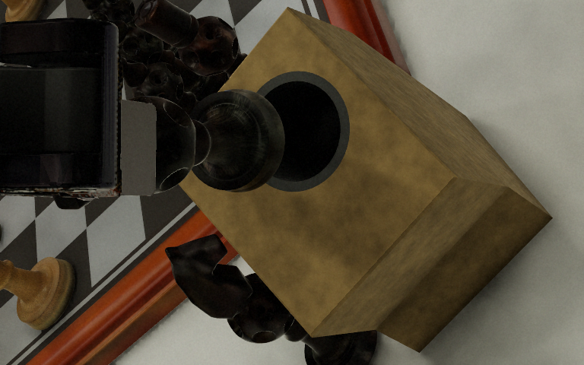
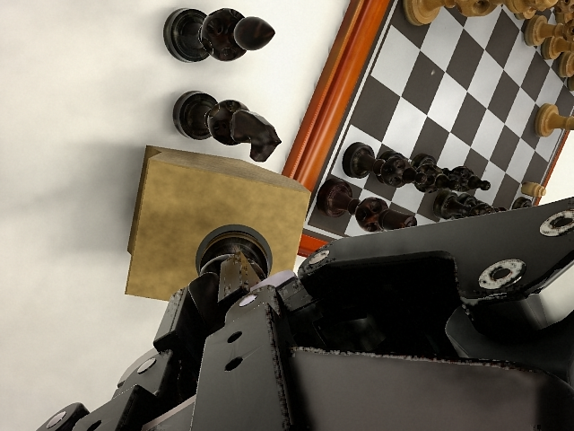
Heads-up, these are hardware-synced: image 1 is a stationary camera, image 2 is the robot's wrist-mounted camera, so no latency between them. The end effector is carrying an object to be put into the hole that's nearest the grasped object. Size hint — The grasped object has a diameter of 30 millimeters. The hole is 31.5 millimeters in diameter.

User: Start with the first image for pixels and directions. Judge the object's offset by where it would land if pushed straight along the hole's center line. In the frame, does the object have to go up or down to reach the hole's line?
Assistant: It has to go up in the frame.
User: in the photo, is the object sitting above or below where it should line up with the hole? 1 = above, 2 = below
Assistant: 2
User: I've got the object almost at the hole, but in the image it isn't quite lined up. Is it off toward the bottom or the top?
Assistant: bottom
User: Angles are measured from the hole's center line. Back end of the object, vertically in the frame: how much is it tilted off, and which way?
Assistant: 5°, down
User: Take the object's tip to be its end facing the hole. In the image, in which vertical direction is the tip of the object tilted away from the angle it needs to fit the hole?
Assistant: Up
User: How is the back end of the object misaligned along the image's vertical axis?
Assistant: Tilted down
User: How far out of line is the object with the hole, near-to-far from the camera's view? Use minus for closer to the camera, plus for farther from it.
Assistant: +2.0 mm
